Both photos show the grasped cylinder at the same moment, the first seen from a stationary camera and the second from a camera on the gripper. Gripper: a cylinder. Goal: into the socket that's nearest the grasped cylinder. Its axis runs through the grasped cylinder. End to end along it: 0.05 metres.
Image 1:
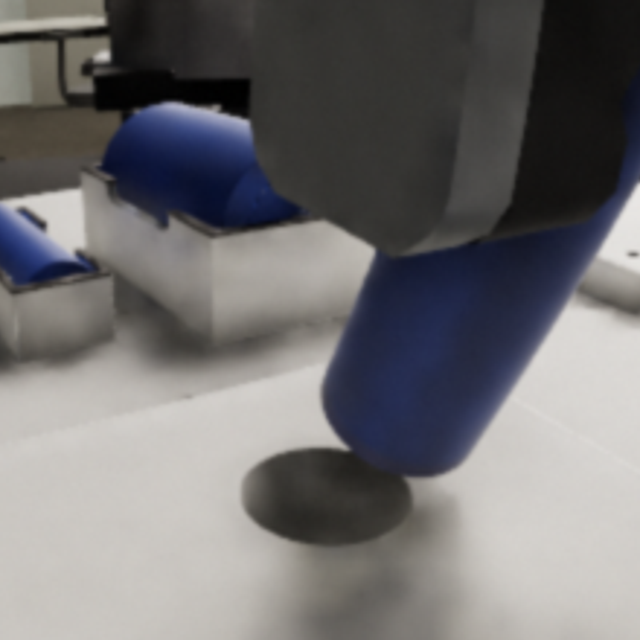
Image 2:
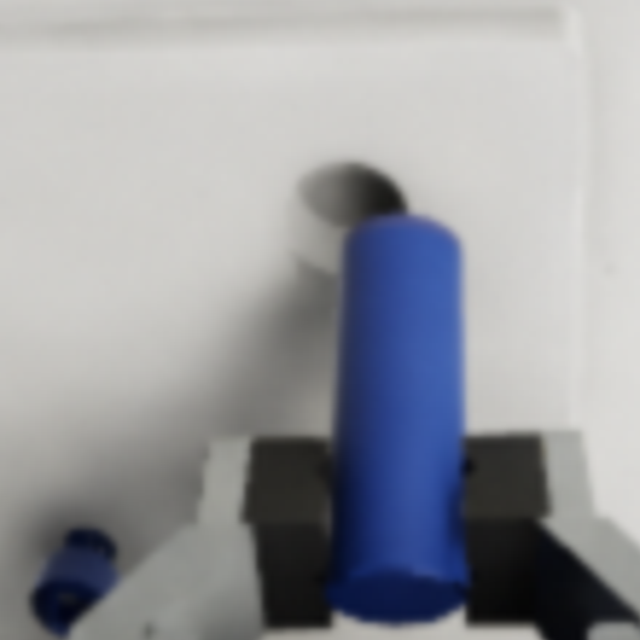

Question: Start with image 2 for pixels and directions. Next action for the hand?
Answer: Swing the cylinder's tail end 3° to the left and 25° toward the viewer, pivoting on its leading end. Shift the cylinder 8 mm to the left. Then guide it straight in.
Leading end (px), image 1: (398, 411)
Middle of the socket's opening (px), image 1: (325, 491)
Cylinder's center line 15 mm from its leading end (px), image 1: (457, 301)
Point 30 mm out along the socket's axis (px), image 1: (339, 187)
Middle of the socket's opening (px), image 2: (346, 219)
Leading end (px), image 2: (401, 249)
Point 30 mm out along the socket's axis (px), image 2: (331, 333)
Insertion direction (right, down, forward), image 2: [0.06, -0.45, 0.89]
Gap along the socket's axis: 7 mm
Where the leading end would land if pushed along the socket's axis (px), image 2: (402, 224)
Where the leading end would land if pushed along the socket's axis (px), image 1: (392, 474)
